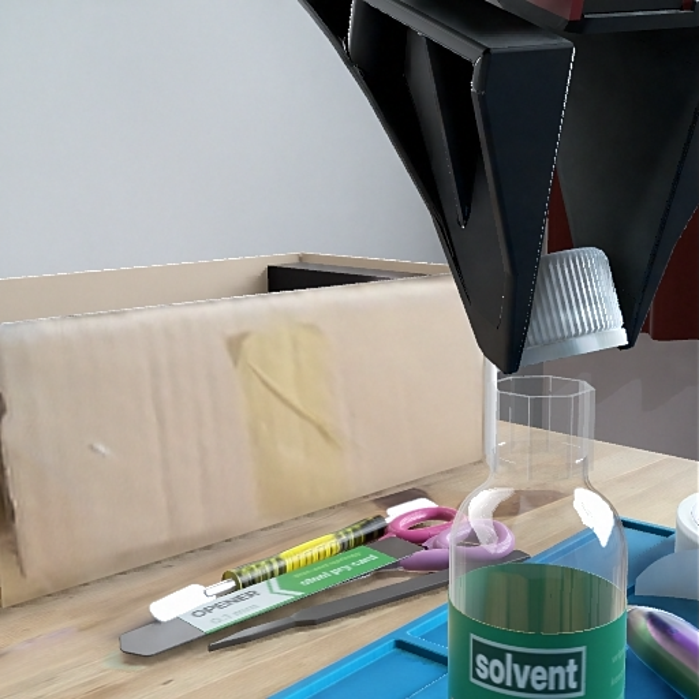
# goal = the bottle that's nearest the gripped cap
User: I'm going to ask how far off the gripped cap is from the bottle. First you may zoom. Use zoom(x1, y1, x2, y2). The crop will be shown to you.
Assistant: zoom(409, 210, 699, 500)
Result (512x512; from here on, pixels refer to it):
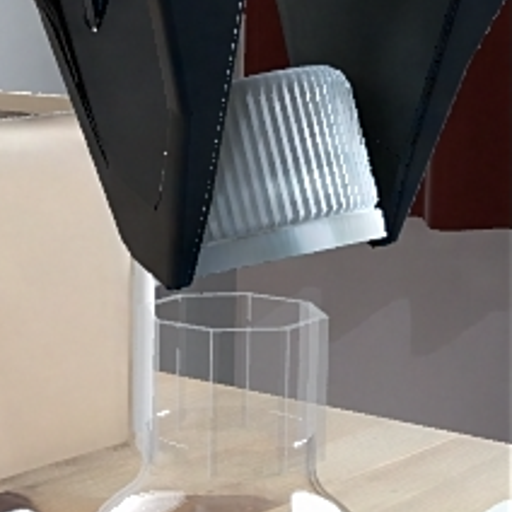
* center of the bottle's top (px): (231, 311)
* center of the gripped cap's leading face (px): (268, 261)
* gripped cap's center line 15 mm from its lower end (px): (244, 154)
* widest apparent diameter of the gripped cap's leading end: 237 px
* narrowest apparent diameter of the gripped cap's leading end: 4 px
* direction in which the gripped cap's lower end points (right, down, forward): [0.21, 0.98, -0.05]
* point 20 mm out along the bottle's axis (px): (233, 168)
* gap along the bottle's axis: 7.8 mm
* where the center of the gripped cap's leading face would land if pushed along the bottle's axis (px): (267, 317)
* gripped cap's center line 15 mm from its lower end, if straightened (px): (270, 152)

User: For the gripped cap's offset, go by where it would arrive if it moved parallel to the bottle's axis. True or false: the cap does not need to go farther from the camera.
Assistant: False

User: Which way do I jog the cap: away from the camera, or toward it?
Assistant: away

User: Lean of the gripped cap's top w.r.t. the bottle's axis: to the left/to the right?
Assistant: left

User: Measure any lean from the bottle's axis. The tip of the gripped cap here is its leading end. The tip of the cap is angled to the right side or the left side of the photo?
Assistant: It is angled to the right side.

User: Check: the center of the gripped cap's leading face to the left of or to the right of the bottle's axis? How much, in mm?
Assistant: 5.0 mm right

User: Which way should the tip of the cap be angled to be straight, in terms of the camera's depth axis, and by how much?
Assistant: Away from the camera, 11°

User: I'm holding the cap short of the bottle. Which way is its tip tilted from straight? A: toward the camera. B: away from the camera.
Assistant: A
